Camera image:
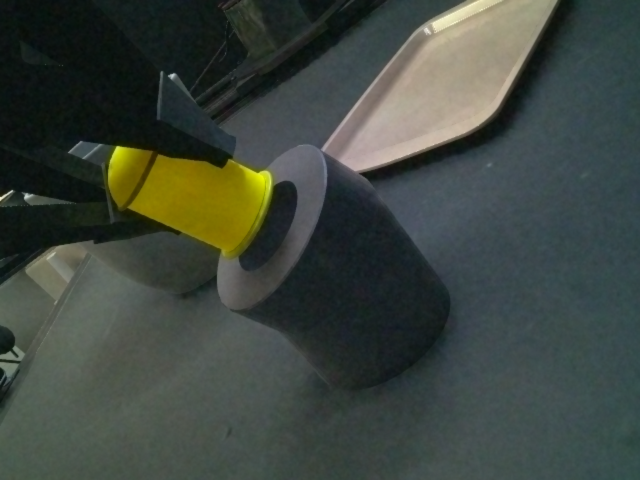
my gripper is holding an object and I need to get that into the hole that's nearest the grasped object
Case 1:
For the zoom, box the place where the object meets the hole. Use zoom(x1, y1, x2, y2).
zoom(30, 90, 380, 440)
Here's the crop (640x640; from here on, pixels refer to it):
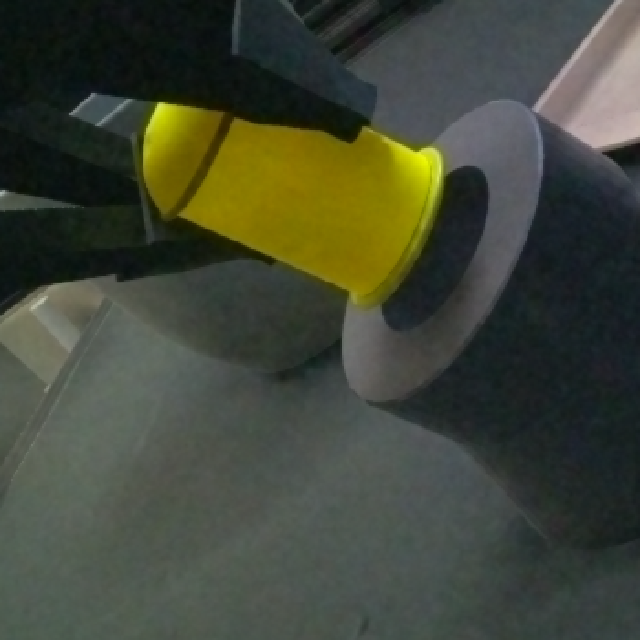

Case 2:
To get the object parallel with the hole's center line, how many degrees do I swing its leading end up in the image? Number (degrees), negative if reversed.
-2

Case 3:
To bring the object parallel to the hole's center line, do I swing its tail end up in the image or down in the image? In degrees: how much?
up, 2 degrees

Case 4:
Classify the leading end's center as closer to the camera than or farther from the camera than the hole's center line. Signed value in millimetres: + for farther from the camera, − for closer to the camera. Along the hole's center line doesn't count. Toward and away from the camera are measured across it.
-2.9

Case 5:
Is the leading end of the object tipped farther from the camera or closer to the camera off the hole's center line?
closer

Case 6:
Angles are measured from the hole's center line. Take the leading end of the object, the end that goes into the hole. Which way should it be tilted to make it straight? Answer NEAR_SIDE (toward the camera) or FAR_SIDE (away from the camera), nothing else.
FAR_SIDE

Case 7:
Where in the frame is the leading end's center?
[400, 229]

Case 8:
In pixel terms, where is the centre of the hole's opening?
[432, 247]

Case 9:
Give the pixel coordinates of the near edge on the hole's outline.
[468, 265]

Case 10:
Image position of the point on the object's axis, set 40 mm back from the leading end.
[207, 138]

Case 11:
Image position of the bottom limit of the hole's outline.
[390, 328]

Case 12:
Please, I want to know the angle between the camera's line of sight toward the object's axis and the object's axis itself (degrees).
72 degrees

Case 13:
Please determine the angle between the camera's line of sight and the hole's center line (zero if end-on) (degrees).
66 degrees

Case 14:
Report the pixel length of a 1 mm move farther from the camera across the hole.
2.1

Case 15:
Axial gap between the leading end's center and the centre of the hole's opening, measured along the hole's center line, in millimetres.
9.2 mm

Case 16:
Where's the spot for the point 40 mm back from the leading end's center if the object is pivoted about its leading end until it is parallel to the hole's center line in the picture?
[213, 132]

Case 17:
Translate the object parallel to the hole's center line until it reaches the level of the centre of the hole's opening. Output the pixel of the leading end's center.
[438, 249]
